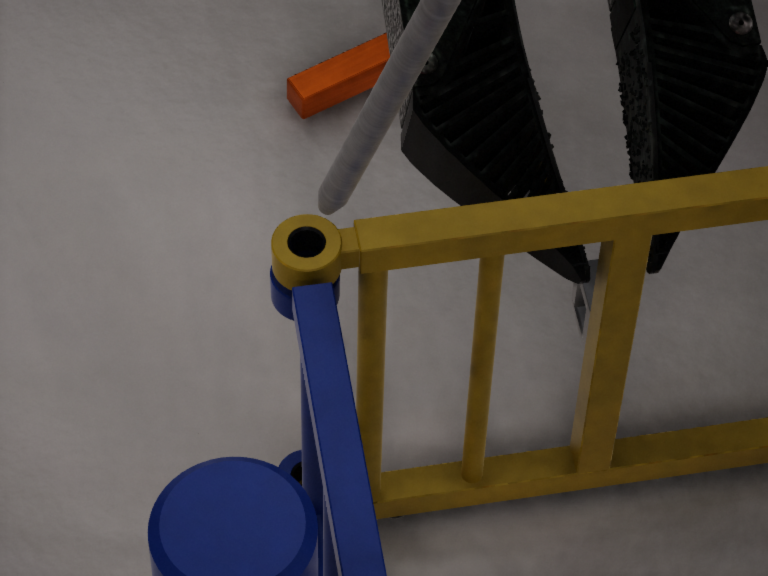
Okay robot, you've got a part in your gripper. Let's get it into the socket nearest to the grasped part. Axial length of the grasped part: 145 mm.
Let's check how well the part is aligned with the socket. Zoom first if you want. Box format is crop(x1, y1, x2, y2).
crop(210, 110, 430, 330)
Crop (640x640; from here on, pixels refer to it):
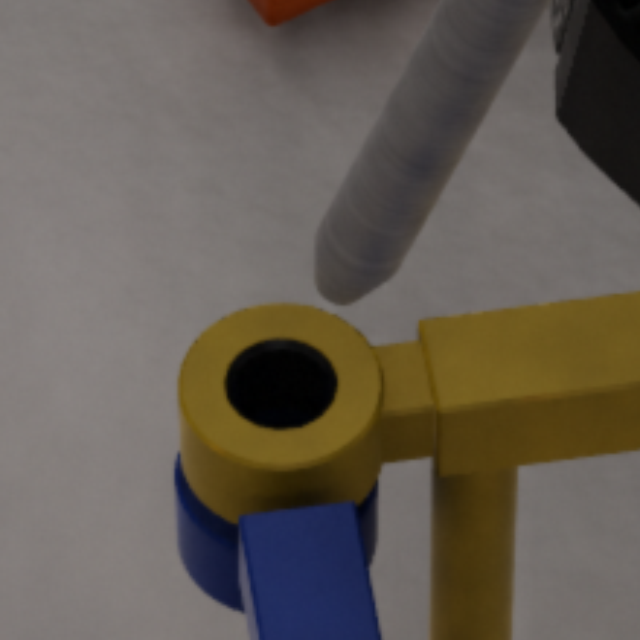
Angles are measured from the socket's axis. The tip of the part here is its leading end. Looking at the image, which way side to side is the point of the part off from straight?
Left
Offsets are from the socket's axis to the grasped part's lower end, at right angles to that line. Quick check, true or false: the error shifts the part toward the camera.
True
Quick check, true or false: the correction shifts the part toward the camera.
False
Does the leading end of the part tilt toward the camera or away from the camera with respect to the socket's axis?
Away
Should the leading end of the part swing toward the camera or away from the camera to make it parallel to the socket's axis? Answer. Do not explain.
Toward
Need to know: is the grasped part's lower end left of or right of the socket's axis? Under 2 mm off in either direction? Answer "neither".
Right
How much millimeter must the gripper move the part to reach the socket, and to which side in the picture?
3.9 mm to the left
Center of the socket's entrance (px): x=281, y=383
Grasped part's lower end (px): x=339, y=282
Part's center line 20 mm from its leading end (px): x=421, y=132
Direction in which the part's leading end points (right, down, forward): [-0.28, 0.45, 0.85]
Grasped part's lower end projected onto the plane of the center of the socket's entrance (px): x=339, y=401
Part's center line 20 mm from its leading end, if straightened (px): x=339, y=95
